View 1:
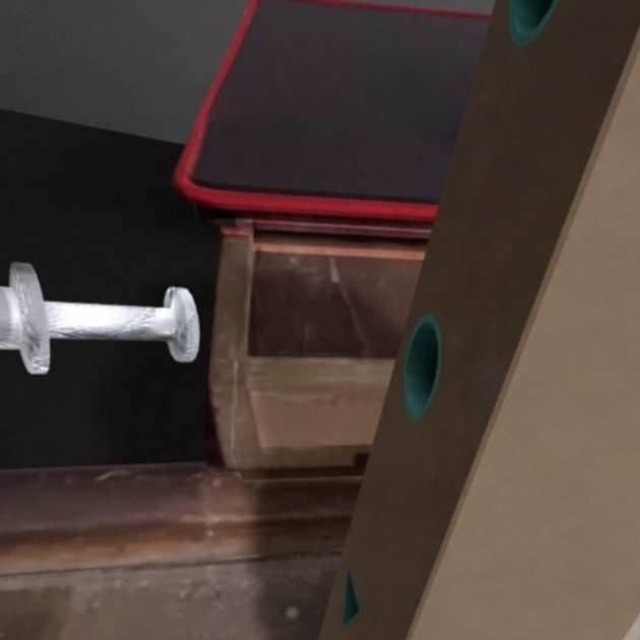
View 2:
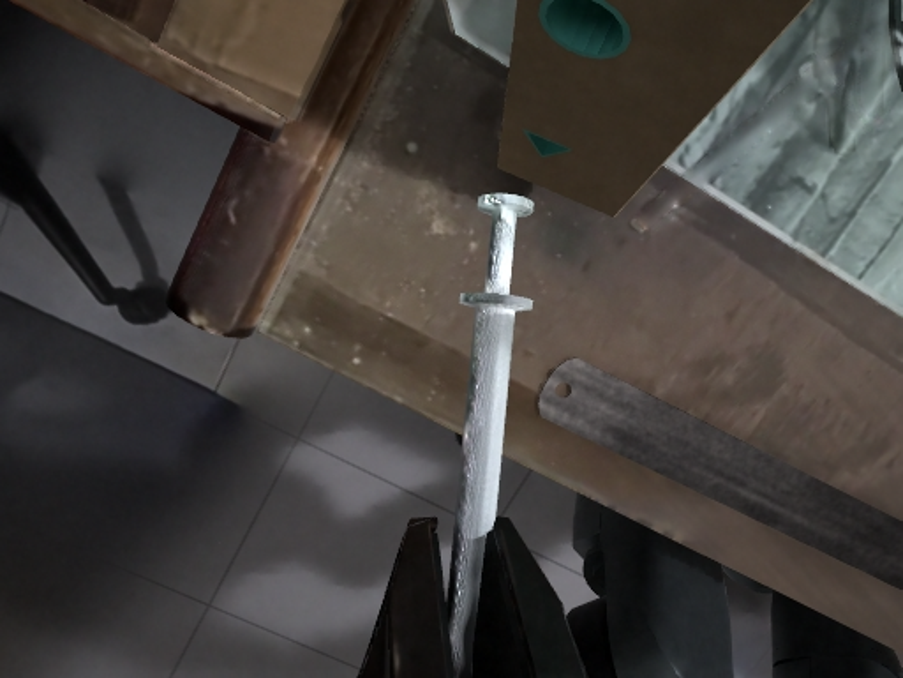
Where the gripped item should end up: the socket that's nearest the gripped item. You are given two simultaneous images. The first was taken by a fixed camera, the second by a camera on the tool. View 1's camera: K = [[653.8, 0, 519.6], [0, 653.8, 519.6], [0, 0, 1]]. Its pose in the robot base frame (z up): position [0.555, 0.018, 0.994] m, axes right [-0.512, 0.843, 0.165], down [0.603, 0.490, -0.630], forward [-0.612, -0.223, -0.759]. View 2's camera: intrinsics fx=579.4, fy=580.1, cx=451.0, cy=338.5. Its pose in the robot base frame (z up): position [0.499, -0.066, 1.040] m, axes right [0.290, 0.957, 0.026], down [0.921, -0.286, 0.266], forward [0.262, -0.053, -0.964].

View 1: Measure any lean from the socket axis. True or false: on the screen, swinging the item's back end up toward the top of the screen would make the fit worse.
False

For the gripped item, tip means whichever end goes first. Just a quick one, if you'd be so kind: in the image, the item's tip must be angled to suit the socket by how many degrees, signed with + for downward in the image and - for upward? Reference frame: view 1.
+9°

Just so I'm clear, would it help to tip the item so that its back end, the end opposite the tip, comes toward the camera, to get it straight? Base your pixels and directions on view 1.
No
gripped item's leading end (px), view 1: x=186, y=325
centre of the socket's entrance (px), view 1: x=420, y=367
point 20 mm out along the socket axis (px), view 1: x=296, y=345
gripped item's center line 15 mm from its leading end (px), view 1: x=58, y=320
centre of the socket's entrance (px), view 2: x=583, y=26
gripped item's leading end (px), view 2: x=505, y=201
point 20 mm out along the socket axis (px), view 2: x=539, y=126
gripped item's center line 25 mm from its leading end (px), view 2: x=491, y=341
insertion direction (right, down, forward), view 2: [0.41, -0.91, 0.04]
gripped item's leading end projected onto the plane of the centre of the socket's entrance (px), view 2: x=583, y=27
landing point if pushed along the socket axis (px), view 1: x=420, y=368

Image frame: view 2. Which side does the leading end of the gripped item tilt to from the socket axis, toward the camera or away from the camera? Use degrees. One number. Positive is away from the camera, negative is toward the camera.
0
